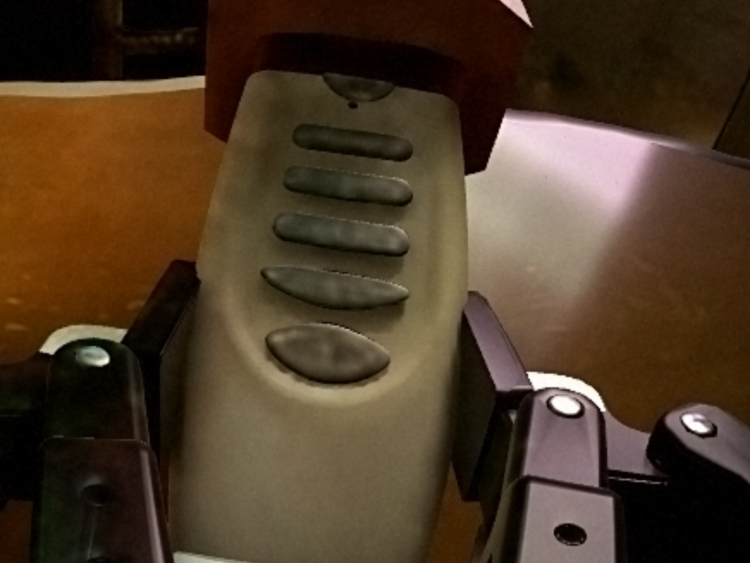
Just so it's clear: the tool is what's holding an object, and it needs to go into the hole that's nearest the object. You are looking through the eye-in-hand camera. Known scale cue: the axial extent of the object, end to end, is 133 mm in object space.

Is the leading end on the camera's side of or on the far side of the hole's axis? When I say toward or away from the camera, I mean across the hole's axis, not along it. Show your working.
Leading end at [350, 104], hole at [358, 83]
Gap along the axis ≈ 6.6 mm
Pushed straight in, it lands at [351, 89]
Its miss has a component of 6.1 px away from the camera
Scale that way ≈ 3.53 px/mm
Offset = 6.1 / 3.53 = 1.7 mm
=> Far side
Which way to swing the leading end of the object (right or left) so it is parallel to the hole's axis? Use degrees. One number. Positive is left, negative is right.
+1
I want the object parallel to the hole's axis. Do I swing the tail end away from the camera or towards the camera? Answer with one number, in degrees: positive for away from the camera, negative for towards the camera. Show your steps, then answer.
Leading end at [350, 104]
50 mm back along its center line: [328, 308]
If it were straight, that would be at [337, 271]
The difference has a component of 45.0 px away from the camera
At about 3.46 px/mm, that's 45.0 / 3.46 = 13.0 mm
Its tail end leans asin(13.0 / 50) = 15° that way, so its leading end points towards the camera
=> -15
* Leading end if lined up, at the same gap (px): [358, 99]
